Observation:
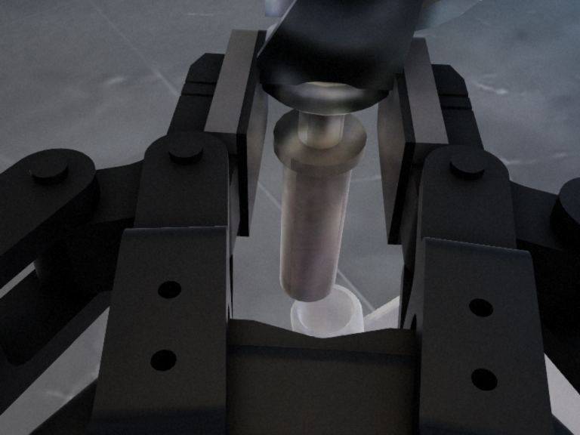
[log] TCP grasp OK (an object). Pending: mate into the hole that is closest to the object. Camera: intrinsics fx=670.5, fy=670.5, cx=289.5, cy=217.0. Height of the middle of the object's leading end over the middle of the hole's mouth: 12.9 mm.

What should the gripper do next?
Tilt the object's upper end 9° to the left and 5° away from the viewer, pivoting on its leading end. Move the object 4 mm to the right and 1 mm away from the viewer. Then slide it straight in.
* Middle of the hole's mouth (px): (325, 309)
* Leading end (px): (307, 284)
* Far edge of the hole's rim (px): (322, 288)
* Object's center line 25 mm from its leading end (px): (314, 223)
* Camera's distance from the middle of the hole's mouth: 18.9 cm
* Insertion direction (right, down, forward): [0.11, 0.71, 0.70]
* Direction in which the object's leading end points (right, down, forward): [-0.05, 0.65, 0.76]
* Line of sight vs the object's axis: 35°
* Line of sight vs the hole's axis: 37°
